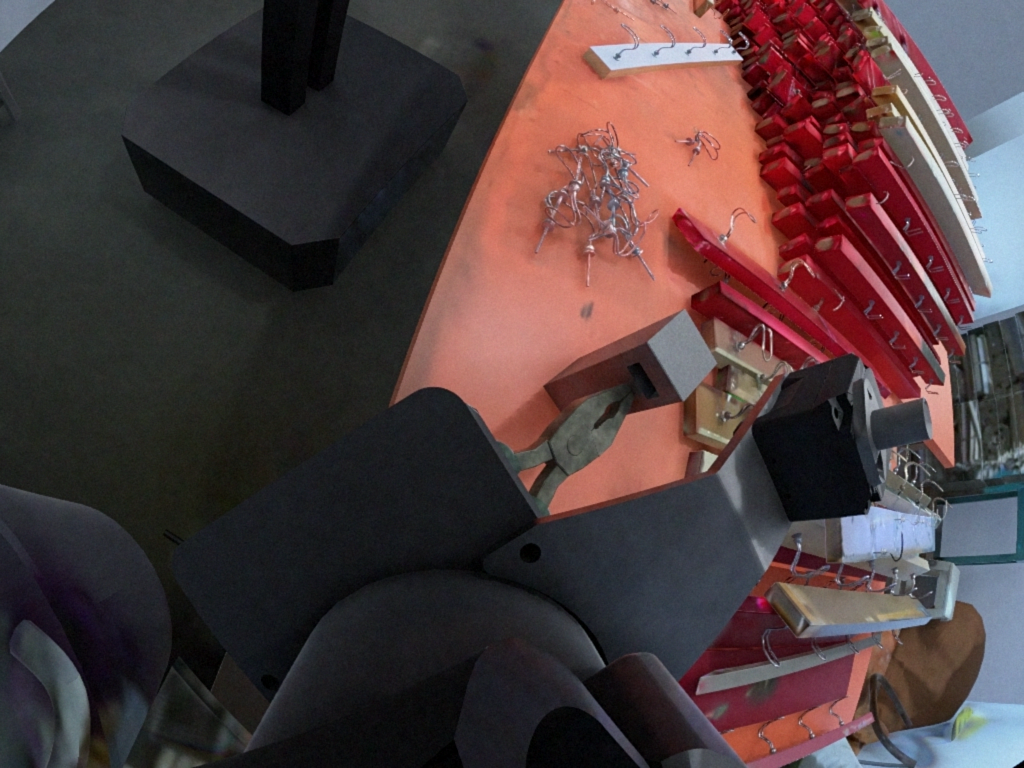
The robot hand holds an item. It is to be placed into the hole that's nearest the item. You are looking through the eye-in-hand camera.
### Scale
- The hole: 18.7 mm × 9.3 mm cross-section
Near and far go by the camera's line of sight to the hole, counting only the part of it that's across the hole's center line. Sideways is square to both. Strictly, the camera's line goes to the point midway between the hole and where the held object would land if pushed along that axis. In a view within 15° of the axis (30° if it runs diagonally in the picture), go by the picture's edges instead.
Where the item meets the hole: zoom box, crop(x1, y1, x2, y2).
crop(560, 320, 700, 460)
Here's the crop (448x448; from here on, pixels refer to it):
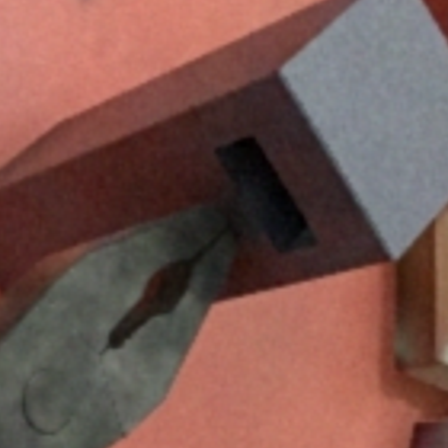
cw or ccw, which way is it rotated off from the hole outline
cw
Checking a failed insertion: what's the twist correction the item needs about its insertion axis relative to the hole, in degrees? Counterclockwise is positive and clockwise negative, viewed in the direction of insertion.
8°
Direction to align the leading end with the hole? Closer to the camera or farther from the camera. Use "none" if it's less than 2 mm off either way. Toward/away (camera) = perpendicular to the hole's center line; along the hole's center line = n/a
closer
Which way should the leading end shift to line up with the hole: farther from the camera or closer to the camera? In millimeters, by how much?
closer, 12.5 mm
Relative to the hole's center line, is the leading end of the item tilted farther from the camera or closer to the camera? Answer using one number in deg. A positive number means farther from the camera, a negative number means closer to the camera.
+1
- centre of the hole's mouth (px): (266, 196)
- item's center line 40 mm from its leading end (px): (44, 382)
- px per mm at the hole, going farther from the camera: 4.4
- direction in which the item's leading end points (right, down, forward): [0.72, -0.52, 0.45]
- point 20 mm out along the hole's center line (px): (183, 274)
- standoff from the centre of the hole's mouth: 0.7 mm
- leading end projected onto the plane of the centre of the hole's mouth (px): (220, 224)
